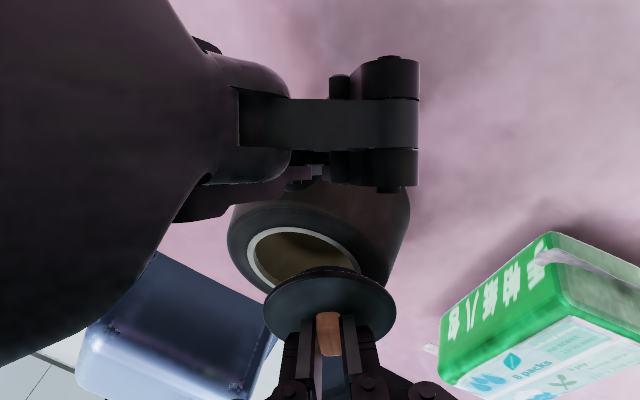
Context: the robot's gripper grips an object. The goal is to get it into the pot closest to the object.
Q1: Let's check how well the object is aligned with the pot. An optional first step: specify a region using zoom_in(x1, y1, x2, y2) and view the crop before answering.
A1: zoom_in(220, 80, 540, 400)
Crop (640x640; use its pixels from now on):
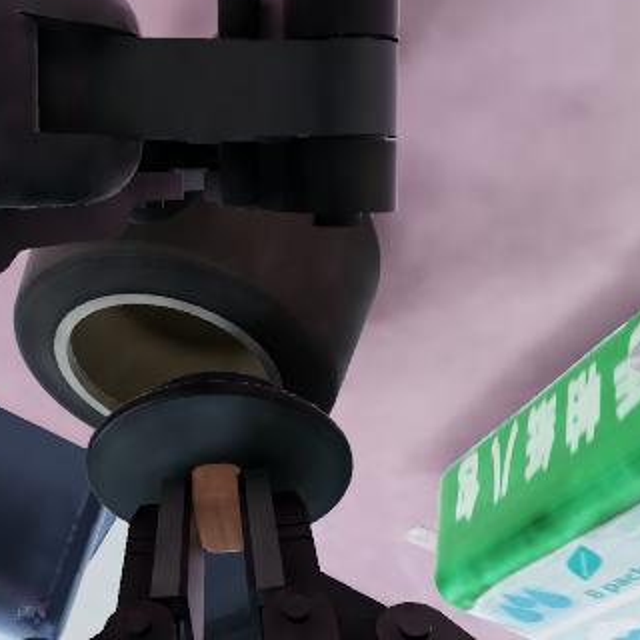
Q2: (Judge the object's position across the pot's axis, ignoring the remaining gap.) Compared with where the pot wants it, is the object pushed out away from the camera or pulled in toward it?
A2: Pulled in
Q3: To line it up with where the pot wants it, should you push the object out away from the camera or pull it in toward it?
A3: Push out
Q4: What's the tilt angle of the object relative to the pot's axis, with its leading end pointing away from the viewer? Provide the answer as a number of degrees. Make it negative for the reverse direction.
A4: +5
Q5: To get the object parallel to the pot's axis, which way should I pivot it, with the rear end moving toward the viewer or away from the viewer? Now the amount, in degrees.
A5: 5° away
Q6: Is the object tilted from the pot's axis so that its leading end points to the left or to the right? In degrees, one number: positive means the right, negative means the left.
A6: -12
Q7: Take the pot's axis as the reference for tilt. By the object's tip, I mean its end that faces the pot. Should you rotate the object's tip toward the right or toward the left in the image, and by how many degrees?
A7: Toward the right, 12°
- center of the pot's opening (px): [166, 376]
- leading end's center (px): [218, 428]
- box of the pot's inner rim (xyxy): [66, 303, 270, 439]
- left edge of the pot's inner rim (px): [66, 345]
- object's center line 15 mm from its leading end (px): [218, 483]
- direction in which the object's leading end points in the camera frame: [0.02, -0.65, 0.76]
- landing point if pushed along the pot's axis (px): [230, 382]
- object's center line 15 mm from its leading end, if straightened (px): [204, 483]
